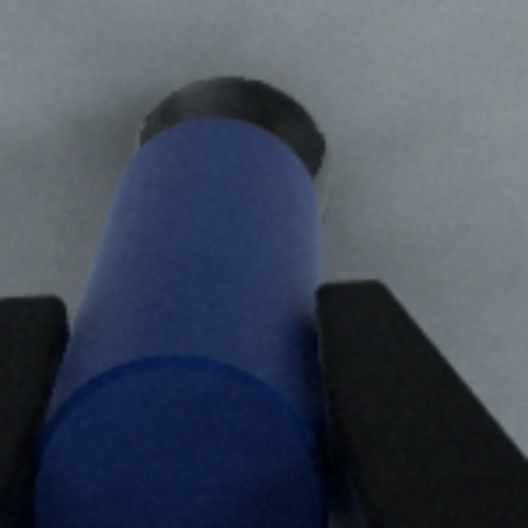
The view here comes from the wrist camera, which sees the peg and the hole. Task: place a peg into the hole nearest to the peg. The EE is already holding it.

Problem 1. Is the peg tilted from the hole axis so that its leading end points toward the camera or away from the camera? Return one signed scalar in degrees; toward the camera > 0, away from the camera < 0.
0

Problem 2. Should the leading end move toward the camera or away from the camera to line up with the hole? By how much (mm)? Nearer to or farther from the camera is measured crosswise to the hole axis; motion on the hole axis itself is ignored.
away, 0.4 mm

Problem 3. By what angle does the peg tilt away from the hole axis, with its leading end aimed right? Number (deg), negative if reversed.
0
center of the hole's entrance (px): [230, 177]
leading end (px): [216, 216]
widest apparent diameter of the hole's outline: 203 px
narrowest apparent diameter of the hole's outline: 193 px
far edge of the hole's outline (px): [223, 276]
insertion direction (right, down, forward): [0.04, -0.09, 1.00]
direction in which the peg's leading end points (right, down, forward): [0.05, -0.09, 0.99]
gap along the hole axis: 12.5 mm
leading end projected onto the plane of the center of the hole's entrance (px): [219, 171]
